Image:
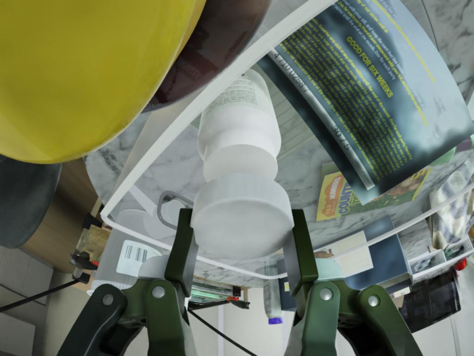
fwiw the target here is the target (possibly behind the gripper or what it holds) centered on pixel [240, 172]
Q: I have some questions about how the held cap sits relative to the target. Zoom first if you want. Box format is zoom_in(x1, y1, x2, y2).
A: zoom_in(180, 140, 320, 280)
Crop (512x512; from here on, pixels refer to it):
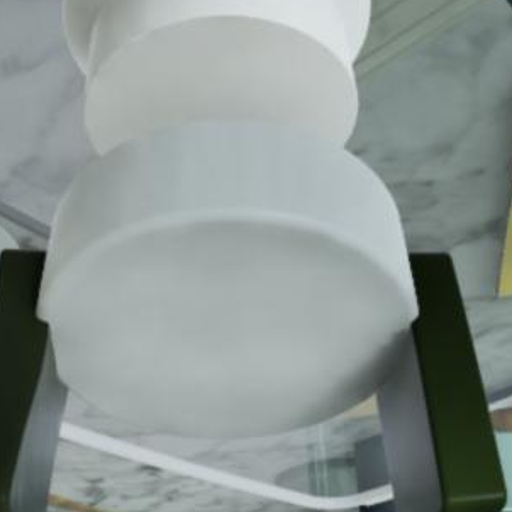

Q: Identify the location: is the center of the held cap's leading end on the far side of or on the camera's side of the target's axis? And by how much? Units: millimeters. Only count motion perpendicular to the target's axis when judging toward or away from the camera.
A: far side, 2.3 mm

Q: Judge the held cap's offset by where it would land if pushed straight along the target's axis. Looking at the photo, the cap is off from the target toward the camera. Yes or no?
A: No

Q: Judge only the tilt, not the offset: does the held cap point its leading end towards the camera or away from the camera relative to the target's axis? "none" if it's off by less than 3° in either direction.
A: away

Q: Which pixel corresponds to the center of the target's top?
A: (220, 120)

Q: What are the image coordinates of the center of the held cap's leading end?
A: (226, 254)

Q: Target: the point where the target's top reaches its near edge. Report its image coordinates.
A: (216, 14)

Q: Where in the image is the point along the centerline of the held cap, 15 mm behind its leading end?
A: (227, 345)

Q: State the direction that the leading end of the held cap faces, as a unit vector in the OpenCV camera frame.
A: [0.01, -0.64, 0.77]

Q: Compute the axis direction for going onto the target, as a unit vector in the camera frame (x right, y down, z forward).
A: [-0.02, -0.76, 0.65]

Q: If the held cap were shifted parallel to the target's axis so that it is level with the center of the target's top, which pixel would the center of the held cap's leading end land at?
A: (221, 130)
